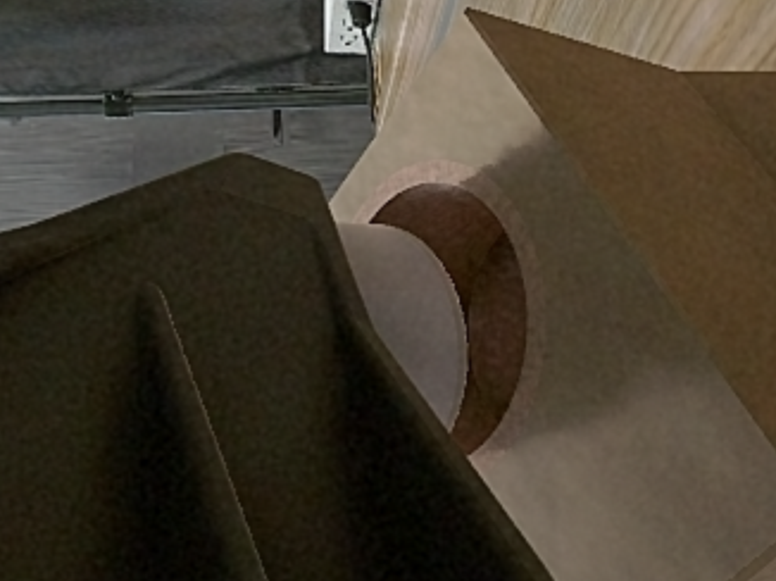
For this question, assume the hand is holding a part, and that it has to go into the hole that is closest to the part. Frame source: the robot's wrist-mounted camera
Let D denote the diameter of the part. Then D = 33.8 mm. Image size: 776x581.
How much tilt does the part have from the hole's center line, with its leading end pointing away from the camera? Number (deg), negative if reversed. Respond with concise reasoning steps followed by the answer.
Leading end at [380, 350]
10 mm back along its center line: [322, 352]
If it were straight, that would be at [320, 348]
The difference has a component of 1.6 px towards the camera
At about 4.67 px/mm, that's 1.6 / 4.67 = 0.3 mm
Its back end leans asin(0.3 / 10) = 2° that way, so its leading end points away from the camera
So: 2
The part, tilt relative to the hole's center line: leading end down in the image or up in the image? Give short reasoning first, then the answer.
Leading end at [380, 350]
10 mm back along its center line: [322, 352]
If it were straight, that would be at [320, 348]
The difference has a component of 3.9 px down in the image
At about 7.92 px/mm, that's 3.9 / 7.92 = 0.5 mm
Its back end leans asin(0.5 / 10) = 3° that way, so its leading end points up in the image
So: Up
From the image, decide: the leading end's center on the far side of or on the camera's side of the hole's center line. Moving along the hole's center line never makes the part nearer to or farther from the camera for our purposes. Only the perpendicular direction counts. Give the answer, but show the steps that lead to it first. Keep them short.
Leading end at [380, 350], hole at [423, 322]
Gap along the axis ≈ 1.9 mm
Pushed straight in, it lands at [390, 350]
Its miss has a component of 31.7 px away from the camera
Scale that way ≈ 4.92 px/mm
Offset = 31.7 / 4.92 = 6.4 mm
So: Far side
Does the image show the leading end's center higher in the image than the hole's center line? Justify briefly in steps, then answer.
Leading end at [380, 350], hole at [423, 322]
Gap along the axis ≈ 1.9 mm
Pushed straight in, it lands at [390, 350]
Its miss has a component of 29.3 px down in the image
Scale that way ≈ 7.6 px/mm
Offset = 29.3 / 7.6 = 3.9 mm
So: No
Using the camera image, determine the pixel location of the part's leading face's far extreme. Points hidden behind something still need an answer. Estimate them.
[303, 346]
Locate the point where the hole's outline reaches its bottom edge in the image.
[419, 467]
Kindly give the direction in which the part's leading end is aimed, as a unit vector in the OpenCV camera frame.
[0.73, 0.09, 0.68]
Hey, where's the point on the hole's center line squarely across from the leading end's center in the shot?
[413, 321]
